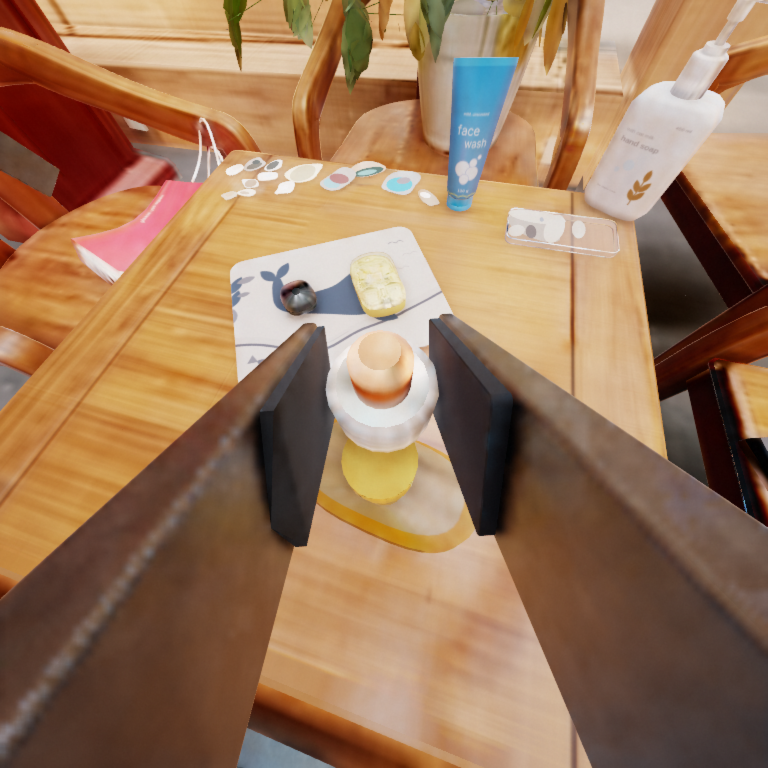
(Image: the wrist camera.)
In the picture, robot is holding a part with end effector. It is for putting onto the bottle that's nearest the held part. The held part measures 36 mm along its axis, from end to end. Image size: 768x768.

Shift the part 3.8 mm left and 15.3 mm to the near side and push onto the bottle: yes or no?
No. Swing the part's upper end 4° to the far side, pivoting on its bottom. Then make that move, and slide it straight on.
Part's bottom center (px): (383, 404)
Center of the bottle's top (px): (379, 458)
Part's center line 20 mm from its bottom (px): (382, 380)
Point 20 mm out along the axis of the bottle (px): (375, 441)
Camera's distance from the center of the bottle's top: 10.1 cm
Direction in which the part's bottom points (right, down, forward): [0.02, 0.38, 0.92]
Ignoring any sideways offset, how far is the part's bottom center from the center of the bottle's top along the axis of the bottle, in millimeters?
Unclear from nearly end-on: probably 3 to 14 mm. A side view would settle it.
